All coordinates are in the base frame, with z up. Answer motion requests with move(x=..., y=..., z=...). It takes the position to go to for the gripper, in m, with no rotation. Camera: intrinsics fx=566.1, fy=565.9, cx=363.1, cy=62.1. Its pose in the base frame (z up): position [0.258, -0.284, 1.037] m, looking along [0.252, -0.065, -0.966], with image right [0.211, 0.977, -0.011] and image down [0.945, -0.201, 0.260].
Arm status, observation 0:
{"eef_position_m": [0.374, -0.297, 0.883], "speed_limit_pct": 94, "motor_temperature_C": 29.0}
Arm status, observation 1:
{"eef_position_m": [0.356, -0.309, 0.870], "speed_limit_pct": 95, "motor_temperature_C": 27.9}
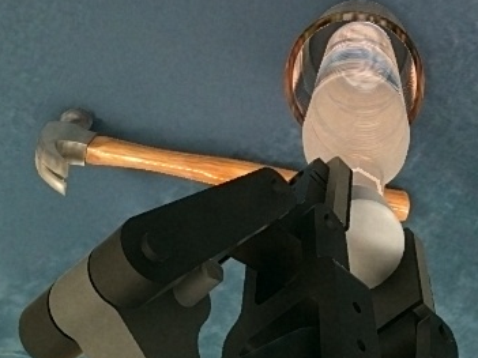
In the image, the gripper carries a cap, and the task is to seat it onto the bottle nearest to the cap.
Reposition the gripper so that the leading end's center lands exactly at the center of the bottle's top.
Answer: move(x=0.362, y=-0.311, z=0.835)
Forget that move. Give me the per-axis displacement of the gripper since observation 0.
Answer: [-0.018, -0.012, -0.013]
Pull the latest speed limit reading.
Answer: 95%
